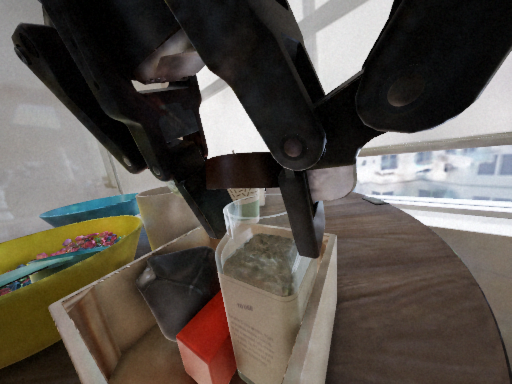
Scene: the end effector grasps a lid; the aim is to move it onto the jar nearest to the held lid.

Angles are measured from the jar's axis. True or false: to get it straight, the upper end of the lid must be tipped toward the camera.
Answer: True
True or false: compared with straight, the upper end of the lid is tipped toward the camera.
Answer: False
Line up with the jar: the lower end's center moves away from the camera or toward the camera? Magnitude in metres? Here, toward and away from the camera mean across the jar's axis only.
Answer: 0.0021 m away
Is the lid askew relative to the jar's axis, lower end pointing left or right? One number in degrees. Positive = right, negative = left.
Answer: -6
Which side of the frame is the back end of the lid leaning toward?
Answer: Right
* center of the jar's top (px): [262, 203]
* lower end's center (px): [255, 187]
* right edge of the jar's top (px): [301, 198]
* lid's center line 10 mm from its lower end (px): [254, 166]
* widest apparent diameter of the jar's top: 80 px
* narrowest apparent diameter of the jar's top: 24 px
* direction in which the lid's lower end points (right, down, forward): [0.02, 1.00, 0.03]
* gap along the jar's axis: 0.0088 m
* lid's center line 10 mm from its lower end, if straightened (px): [252, 166]
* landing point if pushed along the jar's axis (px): [257, 205]
